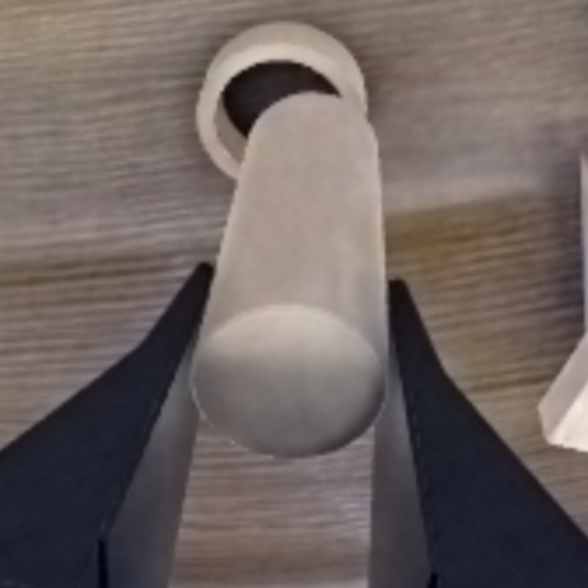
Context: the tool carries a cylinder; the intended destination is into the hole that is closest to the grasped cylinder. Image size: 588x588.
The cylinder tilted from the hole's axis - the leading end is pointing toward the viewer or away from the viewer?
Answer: Away
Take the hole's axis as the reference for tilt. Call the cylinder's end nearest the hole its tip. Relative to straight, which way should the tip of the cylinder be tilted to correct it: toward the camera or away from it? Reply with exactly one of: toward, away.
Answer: toward
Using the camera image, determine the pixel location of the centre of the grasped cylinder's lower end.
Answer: (312, 153)
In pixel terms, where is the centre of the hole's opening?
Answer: (280, 121)
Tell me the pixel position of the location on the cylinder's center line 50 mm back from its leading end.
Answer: (303, 258)
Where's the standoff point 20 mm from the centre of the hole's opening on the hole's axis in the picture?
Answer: (273, 159)
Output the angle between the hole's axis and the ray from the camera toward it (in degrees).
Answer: 26 degrees
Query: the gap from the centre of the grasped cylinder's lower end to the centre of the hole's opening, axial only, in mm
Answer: 15 mm
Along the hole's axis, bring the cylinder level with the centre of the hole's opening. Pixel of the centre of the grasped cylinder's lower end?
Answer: (315, 124)
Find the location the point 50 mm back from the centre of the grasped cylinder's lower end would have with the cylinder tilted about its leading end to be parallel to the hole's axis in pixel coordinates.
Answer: (299, 275)
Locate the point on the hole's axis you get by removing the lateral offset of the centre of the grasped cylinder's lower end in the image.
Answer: (275, 149)
